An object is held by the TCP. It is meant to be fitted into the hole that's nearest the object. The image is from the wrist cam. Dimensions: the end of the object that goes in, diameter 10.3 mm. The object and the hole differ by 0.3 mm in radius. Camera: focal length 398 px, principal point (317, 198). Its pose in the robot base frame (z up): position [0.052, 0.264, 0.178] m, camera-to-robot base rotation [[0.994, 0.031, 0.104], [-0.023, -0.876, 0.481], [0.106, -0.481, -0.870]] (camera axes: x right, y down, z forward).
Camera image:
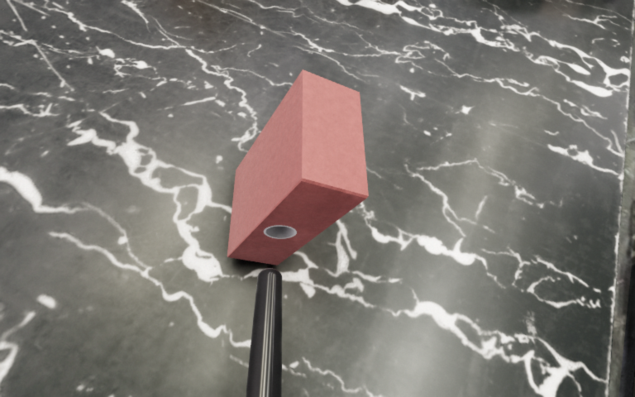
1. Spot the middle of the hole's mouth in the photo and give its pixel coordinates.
(280, 232)
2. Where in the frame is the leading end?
(270, 269)
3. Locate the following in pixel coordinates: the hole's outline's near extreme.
(280, 226)
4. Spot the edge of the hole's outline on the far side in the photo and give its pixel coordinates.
(279, 237)
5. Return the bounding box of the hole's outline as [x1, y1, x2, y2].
[265, 226, 294, 237]
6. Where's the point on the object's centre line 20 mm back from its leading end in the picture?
(267, 323)
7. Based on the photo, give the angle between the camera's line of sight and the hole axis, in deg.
66
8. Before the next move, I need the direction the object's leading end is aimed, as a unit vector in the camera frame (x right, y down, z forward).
[-0.03, -0.81, 0.59]
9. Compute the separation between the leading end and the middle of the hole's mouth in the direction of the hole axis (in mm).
14.1
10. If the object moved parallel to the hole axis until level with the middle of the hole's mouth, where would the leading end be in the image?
(271, 234)
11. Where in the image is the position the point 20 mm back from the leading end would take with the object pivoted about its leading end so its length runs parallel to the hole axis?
(267, 325)
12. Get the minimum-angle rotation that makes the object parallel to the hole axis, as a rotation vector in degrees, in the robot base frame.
[7, 0, 0]
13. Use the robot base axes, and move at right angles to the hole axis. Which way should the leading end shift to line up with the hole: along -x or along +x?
+x
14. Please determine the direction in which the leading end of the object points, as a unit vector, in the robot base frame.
[0.01, 0.99, -0.13]
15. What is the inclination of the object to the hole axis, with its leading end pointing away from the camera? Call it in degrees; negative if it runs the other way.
+7
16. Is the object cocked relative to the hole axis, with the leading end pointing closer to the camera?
No
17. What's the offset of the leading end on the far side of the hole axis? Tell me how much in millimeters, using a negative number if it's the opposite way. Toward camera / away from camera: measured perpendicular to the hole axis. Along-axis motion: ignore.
+2.2
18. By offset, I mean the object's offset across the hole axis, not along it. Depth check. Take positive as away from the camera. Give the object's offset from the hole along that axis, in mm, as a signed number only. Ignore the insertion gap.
+2.2
